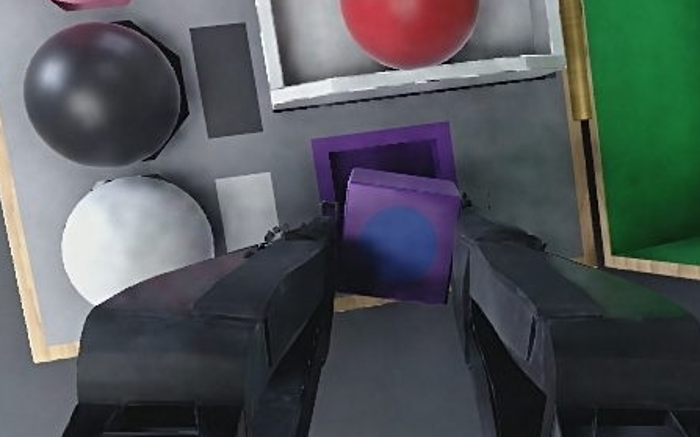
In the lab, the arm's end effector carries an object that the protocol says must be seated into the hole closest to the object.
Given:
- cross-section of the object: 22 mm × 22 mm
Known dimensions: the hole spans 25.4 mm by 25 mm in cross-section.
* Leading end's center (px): [397, 224]
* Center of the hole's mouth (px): [390, 199]
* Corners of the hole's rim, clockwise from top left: [328, 152], [437, 139], [450, 245], [343, 260]
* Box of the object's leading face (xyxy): [340, 166, 455, 279]
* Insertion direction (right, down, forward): [-0.21, -0.10, 0.97]
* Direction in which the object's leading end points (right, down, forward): [-0.09, -0.21, 0.97]
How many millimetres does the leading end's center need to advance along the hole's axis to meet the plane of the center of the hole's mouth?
Hard to tell from nearly end-on: roughly 9 to 30 mm. A side view would help.
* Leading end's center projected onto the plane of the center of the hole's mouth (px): [389, 219]
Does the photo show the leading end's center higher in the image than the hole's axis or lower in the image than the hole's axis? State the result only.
Lower
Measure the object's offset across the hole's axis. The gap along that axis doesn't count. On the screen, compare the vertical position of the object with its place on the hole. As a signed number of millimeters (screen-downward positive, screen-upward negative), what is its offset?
+4.7 mm
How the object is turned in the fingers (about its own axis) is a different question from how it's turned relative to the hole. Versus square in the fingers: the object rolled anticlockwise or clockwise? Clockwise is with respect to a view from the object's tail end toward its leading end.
Clockwise
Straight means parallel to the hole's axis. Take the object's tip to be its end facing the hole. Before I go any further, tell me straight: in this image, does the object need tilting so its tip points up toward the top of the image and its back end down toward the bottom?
No
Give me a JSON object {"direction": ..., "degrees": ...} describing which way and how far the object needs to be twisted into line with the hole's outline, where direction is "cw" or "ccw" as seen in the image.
{"direction": "ccw", "degrees": 14.7}
